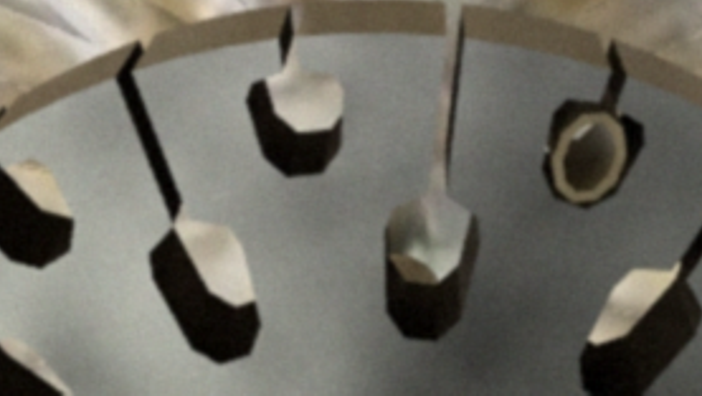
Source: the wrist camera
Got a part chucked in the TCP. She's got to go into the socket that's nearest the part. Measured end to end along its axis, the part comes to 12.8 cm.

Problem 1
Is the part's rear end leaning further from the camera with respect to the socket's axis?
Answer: No
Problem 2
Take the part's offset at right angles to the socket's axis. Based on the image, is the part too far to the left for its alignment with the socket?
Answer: No
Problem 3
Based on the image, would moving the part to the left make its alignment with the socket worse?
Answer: No
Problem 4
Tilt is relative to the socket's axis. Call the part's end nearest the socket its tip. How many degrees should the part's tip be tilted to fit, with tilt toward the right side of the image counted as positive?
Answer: -2°
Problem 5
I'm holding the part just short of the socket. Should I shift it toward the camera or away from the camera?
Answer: I should shift it toward the camera.
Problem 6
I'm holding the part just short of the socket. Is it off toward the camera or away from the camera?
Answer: It's off away from the camera.
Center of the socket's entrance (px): (347, 221)
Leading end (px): (396, 298)
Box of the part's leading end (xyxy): [349, 253, 443, 342]
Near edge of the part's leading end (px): (397, 253)
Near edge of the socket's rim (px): (347, 148)
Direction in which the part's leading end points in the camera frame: [0.00, -0.15, 0.99]
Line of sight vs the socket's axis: 36°
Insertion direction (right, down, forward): [-0.02, -0.40, 0.92]
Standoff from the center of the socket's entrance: 10.2 mm
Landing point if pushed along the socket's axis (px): (396, 253)
